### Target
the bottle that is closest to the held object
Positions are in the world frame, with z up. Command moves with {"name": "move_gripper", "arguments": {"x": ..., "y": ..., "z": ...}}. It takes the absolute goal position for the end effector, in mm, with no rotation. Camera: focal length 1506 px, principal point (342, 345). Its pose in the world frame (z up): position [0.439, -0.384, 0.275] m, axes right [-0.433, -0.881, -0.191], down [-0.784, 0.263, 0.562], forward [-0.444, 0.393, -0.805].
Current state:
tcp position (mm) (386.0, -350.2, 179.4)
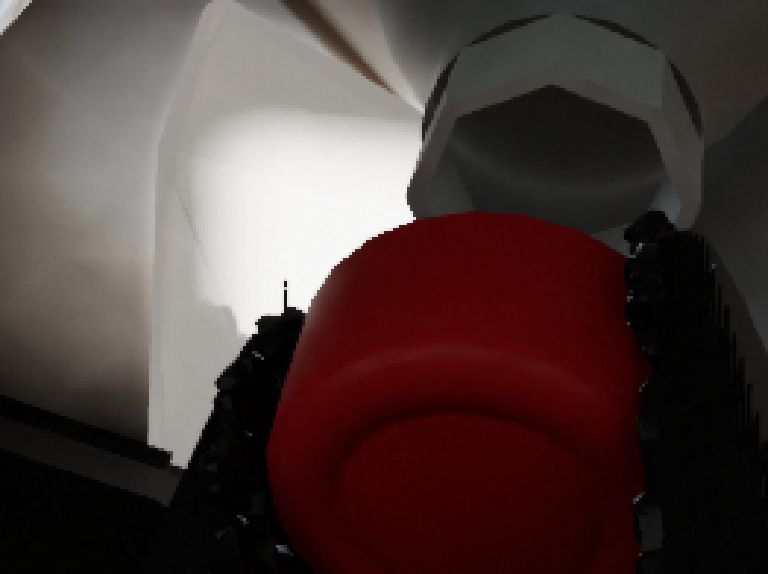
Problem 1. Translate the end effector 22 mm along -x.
{"name": "move_gripper", "arguments": {"x": 364.0, "y": -350.2, "z": 179.4}}
